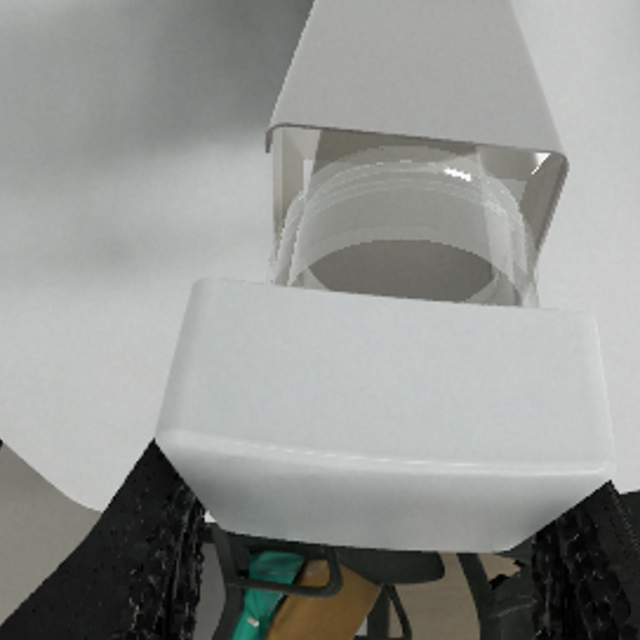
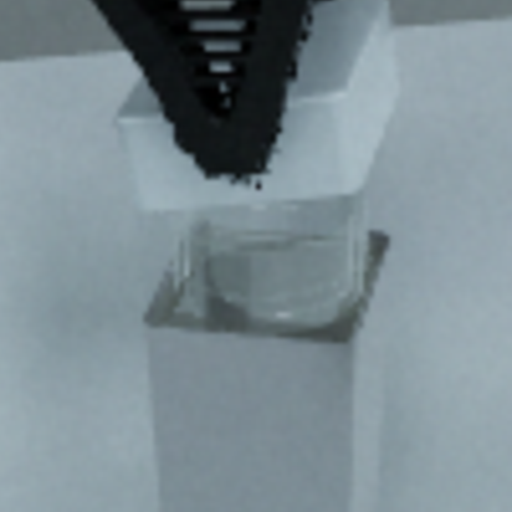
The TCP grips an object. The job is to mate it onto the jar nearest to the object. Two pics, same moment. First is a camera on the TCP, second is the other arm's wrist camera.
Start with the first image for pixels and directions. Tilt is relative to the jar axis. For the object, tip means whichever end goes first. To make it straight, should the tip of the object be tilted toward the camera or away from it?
The tip should be tilted 9° away from the camera.
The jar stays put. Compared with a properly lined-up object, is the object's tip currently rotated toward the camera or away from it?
The tip is rotated 9° toward the camera.
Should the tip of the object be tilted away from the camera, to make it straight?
Yes
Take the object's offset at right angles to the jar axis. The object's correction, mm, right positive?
3 mm
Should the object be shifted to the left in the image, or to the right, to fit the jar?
It should be shifted to the right.
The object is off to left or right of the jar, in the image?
Left
